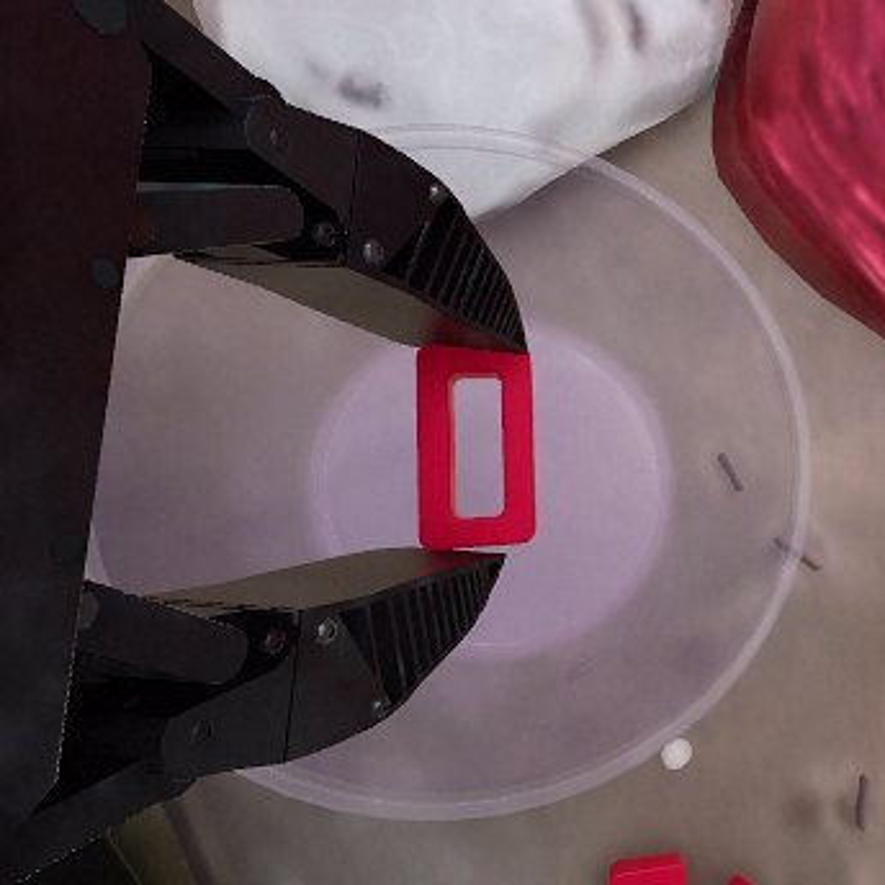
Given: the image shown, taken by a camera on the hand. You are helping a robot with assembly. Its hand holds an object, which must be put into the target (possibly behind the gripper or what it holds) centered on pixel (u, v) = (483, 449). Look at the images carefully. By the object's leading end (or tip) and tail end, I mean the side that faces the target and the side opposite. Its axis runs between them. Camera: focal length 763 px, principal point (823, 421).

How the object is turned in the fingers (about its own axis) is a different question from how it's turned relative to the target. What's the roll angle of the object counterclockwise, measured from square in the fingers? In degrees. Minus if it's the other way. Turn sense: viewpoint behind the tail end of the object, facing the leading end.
6.9
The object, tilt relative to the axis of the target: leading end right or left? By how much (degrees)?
left, 2.8°
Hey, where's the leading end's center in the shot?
(480, 447)
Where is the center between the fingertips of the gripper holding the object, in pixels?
(469, 450)
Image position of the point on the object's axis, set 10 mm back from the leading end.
(476, 444)
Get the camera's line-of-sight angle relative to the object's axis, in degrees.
6.4°
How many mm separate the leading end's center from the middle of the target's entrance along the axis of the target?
Can't tell exactly when looking along the axis: roughly 0 to 16 mm. A side view would help.
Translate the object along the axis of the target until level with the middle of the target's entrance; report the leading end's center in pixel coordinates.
(481, 448)
